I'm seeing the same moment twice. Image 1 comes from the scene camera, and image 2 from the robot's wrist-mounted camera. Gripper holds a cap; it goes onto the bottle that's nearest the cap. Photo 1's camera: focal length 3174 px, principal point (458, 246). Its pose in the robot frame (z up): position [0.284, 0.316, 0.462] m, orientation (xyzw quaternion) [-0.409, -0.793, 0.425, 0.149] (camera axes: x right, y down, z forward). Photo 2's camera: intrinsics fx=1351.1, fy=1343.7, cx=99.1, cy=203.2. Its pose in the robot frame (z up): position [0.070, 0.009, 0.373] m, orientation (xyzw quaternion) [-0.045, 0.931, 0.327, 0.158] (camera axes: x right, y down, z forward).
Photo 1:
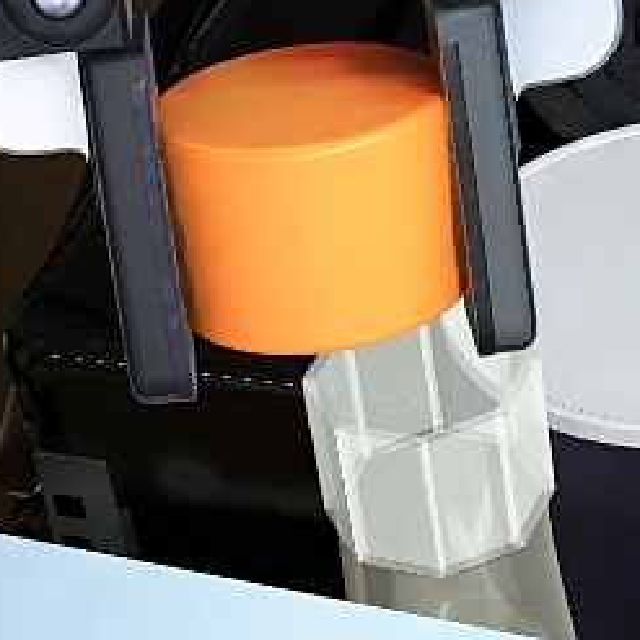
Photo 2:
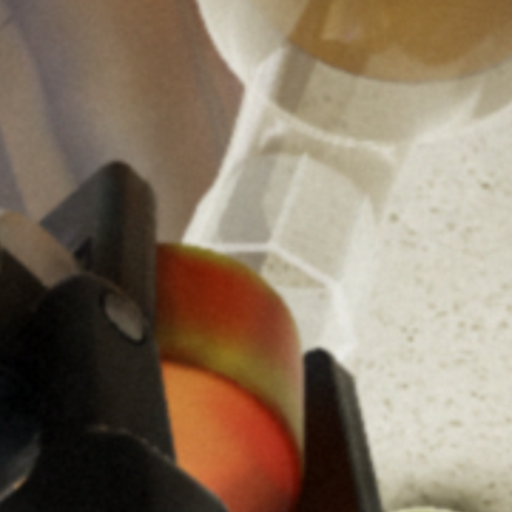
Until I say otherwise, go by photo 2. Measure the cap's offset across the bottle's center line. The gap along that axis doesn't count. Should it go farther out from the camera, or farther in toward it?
Farther out from the camera, 2.9 mm.
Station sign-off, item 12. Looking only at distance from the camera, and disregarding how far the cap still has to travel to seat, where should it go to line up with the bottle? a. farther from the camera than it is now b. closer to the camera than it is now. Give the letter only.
a
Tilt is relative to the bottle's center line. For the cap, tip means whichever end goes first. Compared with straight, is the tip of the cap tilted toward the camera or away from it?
The tip is tilted 11° away from the camera.
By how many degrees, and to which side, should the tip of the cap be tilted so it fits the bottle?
8° to the right
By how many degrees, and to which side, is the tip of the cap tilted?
8° to the left
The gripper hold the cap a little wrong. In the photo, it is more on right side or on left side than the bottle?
Left side
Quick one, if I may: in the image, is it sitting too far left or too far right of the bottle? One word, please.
left
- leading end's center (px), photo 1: (326, 295)
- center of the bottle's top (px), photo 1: (420, 368)
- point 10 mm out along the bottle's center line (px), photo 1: (408, 295)
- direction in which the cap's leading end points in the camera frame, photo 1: [0.11, 0.91, 0.39]
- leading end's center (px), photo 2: (173, 347)
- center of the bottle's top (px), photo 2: (257, 316)
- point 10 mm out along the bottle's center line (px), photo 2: (237, 370)
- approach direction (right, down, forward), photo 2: [0.32, -0.60, 0.74]
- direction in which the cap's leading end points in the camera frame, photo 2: [0.15, -0.50, 0.85]
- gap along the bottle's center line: 13.2 mm
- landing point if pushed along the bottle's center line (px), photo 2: (202, 277)
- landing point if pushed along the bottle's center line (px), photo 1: (343, 391)
